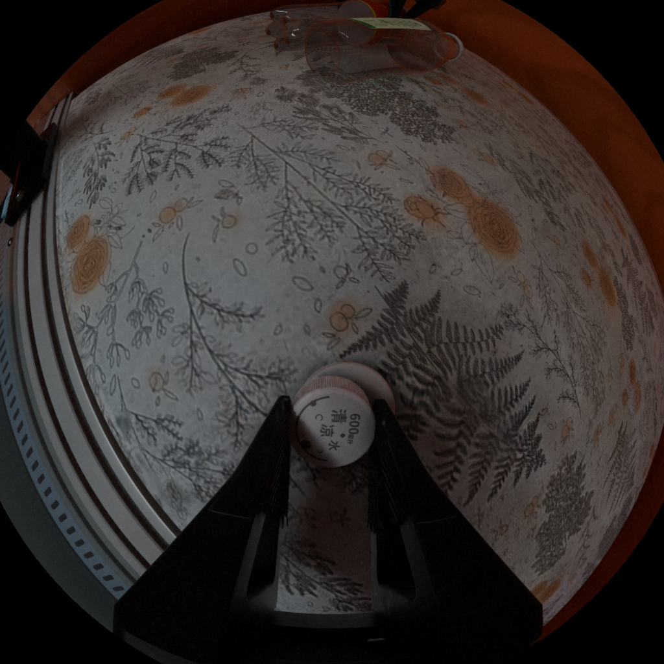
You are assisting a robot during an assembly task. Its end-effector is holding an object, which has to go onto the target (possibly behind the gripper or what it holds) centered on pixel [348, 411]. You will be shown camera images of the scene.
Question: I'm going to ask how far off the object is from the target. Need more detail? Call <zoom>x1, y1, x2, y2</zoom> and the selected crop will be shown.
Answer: <zoom>210, 290, 430, 510</zoom>
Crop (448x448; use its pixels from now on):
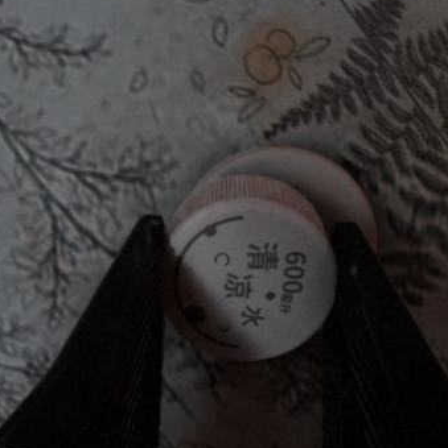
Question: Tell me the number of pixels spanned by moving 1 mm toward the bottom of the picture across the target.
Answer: 5.2
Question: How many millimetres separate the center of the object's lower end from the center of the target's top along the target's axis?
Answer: Can't tell exactly from nearly end-on: about 2 to 13 mm. A look from the side would settle it.
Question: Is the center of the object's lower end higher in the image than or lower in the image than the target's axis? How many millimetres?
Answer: lower, 0.4 mm
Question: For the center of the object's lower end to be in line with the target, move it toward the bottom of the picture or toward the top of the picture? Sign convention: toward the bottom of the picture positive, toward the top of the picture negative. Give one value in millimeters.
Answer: -0.4
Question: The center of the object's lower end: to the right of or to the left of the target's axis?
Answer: left
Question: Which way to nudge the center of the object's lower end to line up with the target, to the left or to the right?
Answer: right
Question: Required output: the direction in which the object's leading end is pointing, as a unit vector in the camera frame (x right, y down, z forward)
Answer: [-0.02, -0.02, 1.00]
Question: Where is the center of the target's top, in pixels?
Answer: (282, 246)
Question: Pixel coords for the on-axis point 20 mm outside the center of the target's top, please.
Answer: (302, 265)
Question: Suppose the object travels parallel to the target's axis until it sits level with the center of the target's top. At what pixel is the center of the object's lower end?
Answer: (244, 249)
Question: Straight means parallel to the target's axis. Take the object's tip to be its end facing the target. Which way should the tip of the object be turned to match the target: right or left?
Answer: Left
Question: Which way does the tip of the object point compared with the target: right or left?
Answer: Right
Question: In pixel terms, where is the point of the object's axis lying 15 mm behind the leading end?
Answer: (247, 285)
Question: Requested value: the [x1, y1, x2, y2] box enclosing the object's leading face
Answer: [164, 174, 326, 324]
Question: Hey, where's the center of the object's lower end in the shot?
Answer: (245, 252)
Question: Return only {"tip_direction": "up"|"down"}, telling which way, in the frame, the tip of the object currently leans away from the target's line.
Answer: {"tip_direction": "up"}
